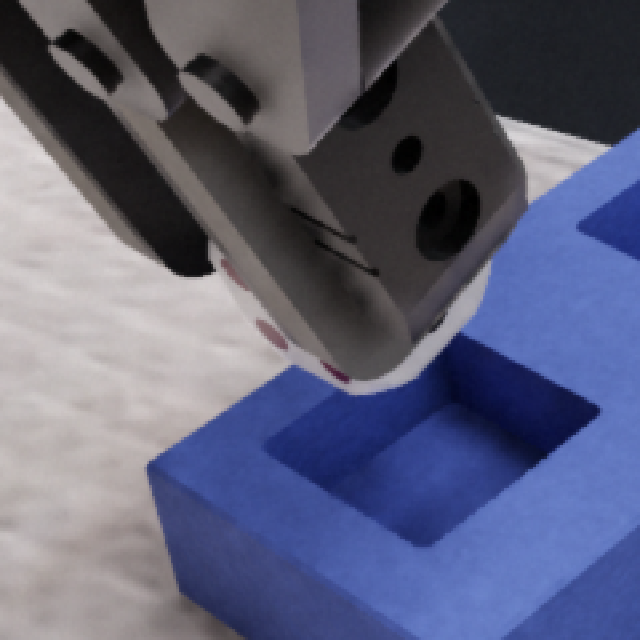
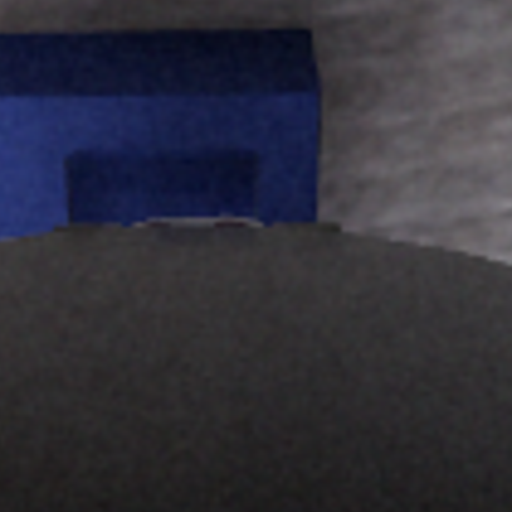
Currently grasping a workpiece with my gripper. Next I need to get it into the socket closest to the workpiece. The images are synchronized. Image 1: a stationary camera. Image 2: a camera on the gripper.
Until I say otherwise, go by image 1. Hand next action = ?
Swing the workpiece's tail end 11.6° to the right and 8.7° away from the viewer, pivoting on its leading end. Move the workpiece 2 mm to the right and 3 mm toward the viewer. Then slide it straight in.
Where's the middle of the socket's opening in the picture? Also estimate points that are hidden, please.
[431, 428]
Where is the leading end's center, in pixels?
[383, 315]
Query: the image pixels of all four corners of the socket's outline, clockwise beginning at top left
[255, 447], [438, 320], [607, 410], [424, 552]
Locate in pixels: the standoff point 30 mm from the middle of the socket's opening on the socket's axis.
[377, 145]
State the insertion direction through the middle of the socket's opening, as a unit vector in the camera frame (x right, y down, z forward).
[0.08, 0.85, 0.53]
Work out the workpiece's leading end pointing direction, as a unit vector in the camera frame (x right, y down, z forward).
[0.24, 0.71, 0.66]
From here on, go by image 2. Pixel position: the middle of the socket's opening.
[163, 233]
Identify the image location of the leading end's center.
[195, 286]
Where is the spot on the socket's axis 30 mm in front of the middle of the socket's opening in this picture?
[164, 397]
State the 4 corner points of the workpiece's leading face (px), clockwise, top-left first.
[117, 218], [267, 212], [272, 353], [125, 359]
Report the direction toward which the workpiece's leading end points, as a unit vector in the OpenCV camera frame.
[0.00, -0.16, 0.99]
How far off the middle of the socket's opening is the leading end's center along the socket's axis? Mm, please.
11 mm
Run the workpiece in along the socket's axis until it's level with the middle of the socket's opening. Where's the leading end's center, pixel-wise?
[193, 230]
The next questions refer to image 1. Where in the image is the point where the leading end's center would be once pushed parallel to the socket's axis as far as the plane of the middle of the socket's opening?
[403, 415]
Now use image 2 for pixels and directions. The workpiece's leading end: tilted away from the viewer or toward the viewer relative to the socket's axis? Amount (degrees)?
away, 14.4°
